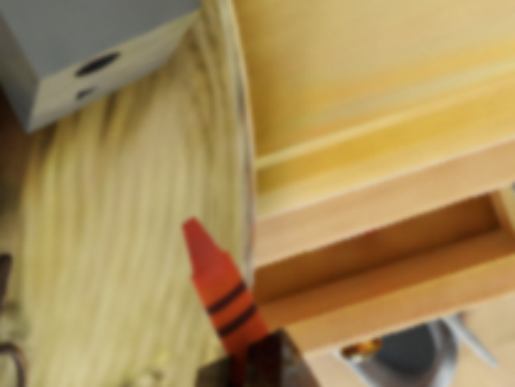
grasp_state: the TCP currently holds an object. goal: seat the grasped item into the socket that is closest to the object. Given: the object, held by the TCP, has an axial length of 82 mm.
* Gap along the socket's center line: 35 mm
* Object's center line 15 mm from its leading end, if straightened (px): (226, 286)
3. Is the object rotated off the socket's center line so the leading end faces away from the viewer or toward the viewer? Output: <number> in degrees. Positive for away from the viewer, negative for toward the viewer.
4
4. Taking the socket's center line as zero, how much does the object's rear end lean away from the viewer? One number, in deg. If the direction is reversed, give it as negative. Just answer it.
-4
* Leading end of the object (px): (187, 218)
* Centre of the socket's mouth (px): (97, 64)
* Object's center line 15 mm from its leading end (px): (222, 289)
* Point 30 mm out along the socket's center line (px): (175, 197)
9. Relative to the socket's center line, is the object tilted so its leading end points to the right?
Yes
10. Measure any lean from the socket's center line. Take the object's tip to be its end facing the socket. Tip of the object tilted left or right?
Right
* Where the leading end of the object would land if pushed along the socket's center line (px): (97, 64)
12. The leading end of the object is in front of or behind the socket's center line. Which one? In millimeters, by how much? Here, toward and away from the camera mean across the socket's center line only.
1 mm in front
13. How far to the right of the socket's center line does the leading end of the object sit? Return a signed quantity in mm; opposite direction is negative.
0
